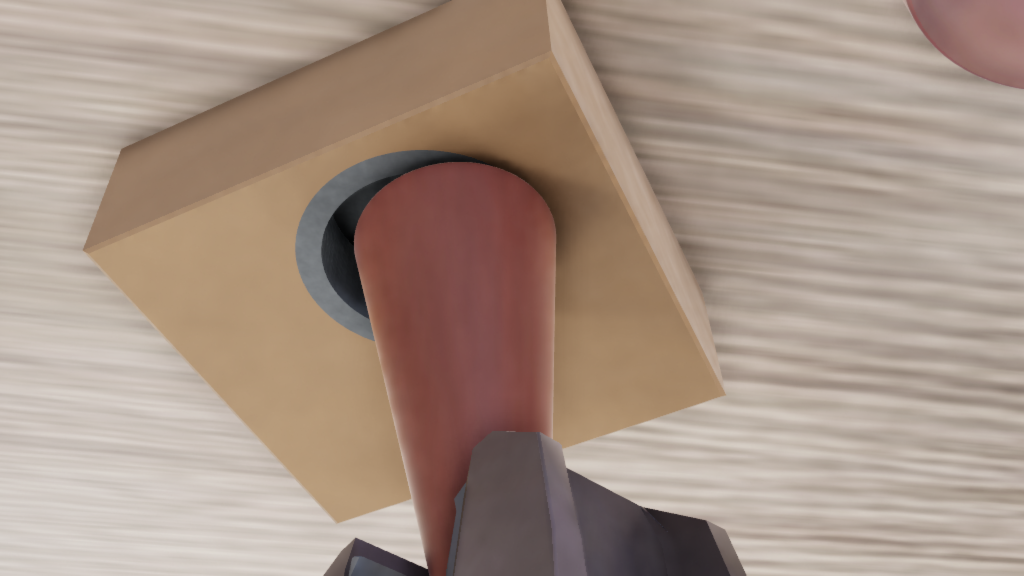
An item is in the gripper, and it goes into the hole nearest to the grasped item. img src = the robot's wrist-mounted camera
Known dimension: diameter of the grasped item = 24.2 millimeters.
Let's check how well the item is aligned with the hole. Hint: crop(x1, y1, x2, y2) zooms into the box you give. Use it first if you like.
crop(220, 0, 740, 520)
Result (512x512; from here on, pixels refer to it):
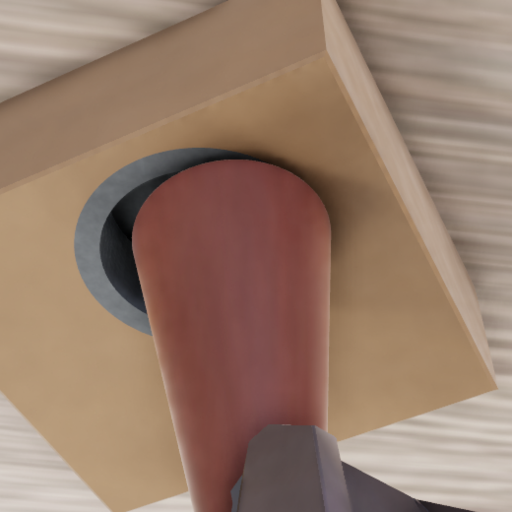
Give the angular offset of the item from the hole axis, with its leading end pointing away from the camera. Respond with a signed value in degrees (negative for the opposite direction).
-1
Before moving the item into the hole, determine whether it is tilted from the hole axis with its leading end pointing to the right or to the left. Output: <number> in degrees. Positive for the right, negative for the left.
-4
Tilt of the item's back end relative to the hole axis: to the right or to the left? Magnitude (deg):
right, 4°
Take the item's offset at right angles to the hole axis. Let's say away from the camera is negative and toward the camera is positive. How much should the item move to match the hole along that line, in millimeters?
-3.7 mm
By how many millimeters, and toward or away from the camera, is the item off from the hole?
3.7 mm toward the camera.
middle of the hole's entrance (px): (202, 253)
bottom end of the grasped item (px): (231, 237)
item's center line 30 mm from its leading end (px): (249, 425)
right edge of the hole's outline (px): (304, 255)
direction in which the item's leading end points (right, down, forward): [-0.10, -0.67, 0.73]
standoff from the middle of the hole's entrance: 1.3 mm
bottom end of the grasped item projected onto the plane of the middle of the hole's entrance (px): (231, 231)
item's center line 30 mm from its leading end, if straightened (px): (230, 421)
